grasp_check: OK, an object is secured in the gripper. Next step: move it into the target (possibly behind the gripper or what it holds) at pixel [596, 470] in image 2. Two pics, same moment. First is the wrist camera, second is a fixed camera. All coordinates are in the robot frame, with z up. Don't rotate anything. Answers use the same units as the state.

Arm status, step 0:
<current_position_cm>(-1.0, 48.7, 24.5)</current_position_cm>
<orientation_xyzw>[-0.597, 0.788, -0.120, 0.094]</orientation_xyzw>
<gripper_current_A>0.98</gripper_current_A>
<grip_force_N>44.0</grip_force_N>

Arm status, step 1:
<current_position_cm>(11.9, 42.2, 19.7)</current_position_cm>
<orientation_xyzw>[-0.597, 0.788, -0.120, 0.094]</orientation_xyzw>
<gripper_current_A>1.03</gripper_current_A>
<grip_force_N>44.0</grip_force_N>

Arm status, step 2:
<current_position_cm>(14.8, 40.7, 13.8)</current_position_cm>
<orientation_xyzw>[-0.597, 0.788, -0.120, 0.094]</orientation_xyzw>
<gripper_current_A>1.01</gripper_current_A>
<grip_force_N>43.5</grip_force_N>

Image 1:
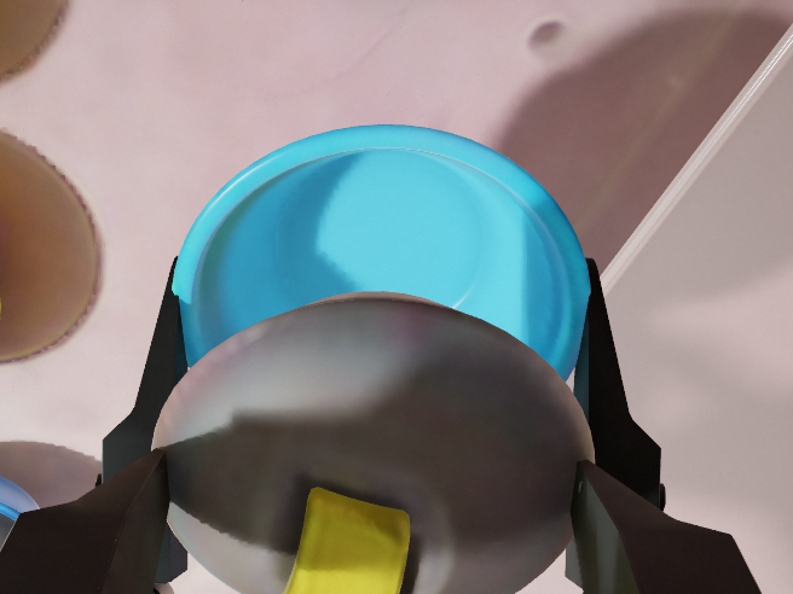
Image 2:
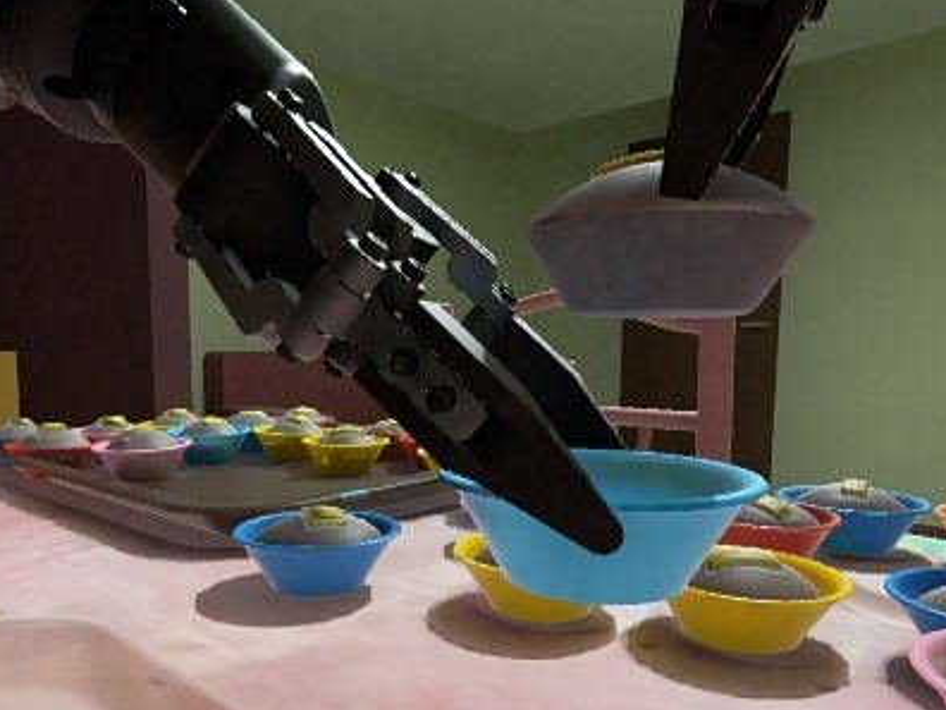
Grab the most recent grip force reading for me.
43.5 N

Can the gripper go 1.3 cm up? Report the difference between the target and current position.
(0.0, 0.0, 1.3)

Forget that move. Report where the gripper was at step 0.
(-1.0, 48.7, 24.5)
